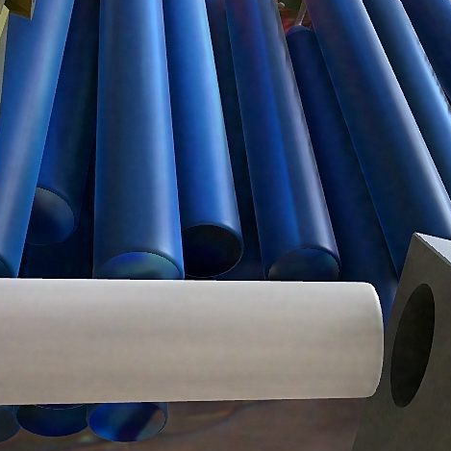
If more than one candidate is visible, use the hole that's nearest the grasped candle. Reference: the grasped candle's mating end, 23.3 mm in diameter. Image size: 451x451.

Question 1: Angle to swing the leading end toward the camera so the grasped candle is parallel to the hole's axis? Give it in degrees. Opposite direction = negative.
0
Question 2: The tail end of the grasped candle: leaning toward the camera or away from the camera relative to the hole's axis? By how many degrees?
0°
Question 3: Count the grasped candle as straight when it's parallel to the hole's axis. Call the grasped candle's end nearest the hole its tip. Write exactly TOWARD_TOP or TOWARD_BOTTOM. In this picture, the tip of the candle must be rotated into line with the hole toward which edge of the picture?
TOWARD_BOTTOM
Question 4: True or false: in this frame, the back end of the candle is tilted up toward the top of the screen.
False
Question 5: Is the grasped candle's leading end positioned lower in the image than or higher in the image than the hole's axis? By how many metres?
Lower, 0.001 m
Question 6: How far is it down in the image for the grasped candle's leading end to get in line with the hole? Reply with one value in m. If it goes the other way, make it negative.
-0.001
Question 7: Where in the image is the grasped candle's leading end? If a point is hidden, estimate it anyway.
[370, 339]
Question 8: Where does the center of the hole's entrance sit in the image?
[411, 345]
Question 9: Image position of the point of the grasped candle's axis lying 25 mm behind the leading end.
[247, 340]
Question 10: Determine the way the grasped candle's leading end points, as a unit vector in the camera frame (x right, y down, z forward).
[0.98, 0.00, 0.20]
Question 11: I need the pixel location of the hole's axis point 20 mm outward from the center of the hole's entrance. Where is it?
[317, 326]
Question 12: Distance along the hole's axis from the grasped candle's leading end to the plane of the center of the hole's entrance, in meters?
0.009 m
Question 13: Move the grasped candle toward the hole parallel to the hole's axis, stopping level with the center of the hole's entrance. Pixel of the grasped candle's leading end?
[410, 347]
